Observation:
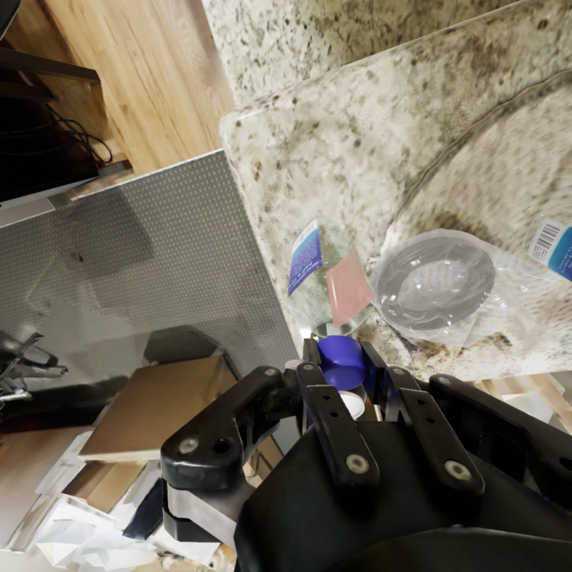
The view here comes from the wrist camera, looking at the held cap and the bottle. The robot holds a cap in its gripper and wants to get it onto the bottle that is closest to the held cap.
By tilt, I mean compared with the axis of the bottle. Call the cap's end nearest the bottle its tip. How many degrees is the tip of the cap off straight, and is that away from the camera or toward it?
3°, toward the camera

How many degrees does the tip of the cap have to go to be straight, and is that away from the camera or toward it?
3°, away from the camera
